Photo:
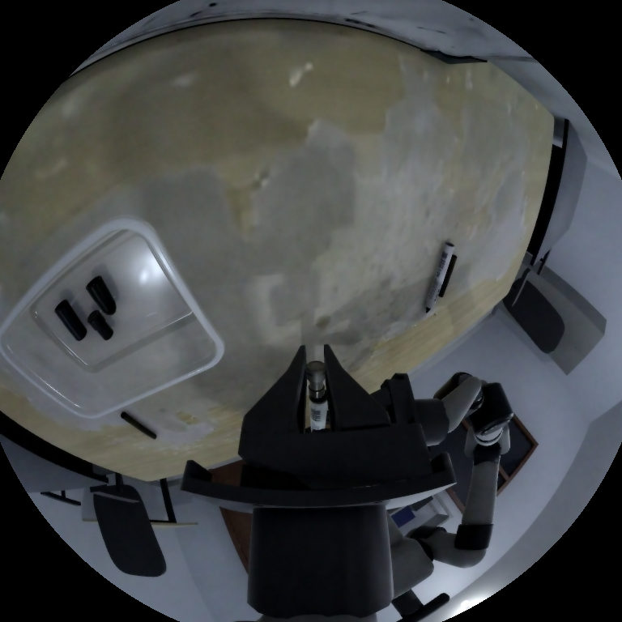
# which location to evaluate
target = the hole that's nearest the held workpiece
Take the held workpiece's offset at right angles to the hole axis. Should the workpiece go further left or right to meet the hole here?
right
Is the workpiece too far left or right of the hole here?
left
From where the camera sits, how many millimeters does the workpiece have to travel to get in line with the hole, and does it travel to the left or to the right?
2 mm, to the right
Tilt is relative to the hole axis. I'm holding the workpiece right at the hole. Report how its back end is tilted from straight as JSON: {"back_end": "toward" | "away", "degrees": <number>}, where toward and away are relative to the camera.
{"back_end": "away", "degrees": 21}
